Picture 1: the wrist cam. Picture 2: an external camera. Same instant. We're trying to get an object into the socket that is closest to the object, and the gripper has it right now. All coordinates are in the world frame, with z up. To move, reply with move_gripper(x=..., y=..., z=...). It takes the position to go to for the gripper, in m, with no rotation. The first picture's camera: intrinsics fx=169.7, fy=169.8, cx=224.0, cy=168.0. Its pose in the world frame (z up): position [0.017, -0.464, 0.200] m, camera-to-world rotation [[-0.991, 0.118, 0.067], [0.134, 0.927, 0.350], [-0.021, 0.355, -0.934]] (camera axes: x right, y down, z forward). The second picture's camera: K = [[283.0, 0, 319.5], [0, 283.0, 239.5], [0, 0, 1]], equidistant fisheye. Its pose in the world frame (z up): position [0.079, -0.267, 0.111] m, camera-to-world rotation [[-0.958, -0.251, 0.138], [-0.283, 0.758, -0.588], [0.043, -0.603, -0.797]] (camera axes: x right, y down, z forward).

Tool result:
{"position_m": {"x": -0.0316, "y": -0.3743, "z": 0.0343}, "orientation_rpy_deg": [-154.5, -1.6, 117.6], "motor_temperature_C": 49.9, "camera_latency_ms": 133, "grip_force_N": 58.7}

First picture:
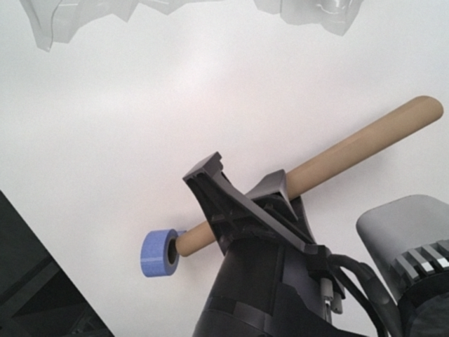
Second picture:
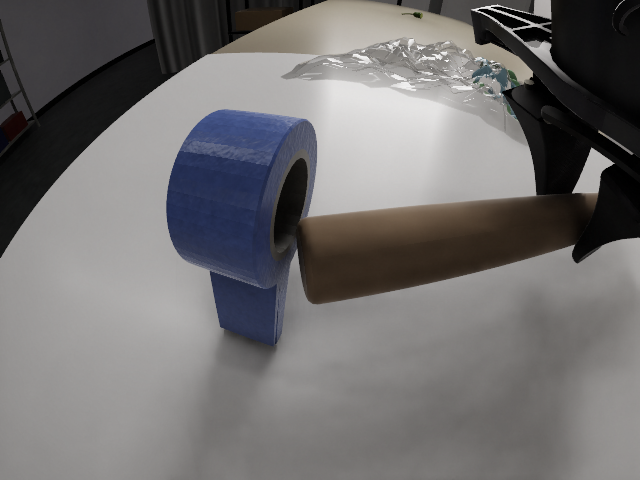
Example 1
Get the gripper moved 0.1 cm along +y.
move_gripper(x=-0.0316, y=-0.3733, z=0.0343)
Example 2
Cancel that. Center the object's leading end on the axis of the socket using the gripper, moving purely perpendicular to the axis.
move_gripper(x=-0.0316, y=-0.3830, z=0.0478)
